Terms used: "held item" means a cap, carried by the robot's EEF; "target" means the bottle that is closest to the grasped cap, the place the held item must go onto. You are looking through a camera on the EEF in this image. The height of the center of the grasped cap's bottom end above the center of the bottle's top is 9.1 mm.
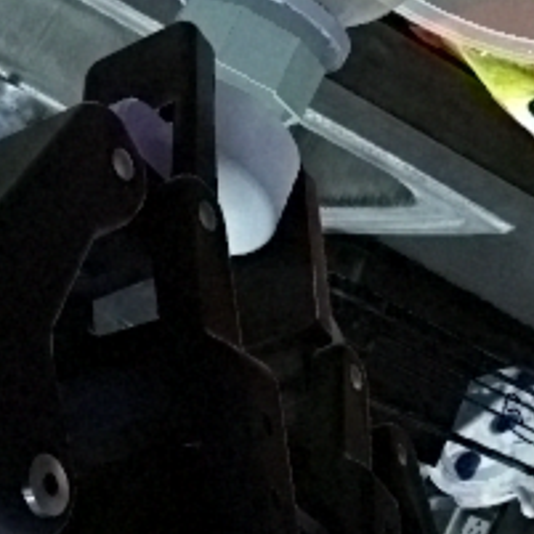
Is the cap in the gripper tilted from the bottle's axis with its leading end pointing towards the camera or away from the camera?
Away
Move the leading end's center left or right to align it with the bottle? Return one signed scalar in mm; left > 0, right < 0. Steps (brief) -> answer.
Leading end at (206, 137), bottle at (226, 90)
Gap along the axis ≈ 9.1 mm
Pushed straight on, it lands at (228, 91)
Its miss has a component of 2.3 px right
Scale that way ≈ 5.71 px/mm
Offset = 2.3 / 5.71 = 0.4 mm
=> 0.4
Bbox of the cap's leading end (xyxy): [116, 68, 300, 198]
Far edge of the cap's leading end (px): (183, 183)
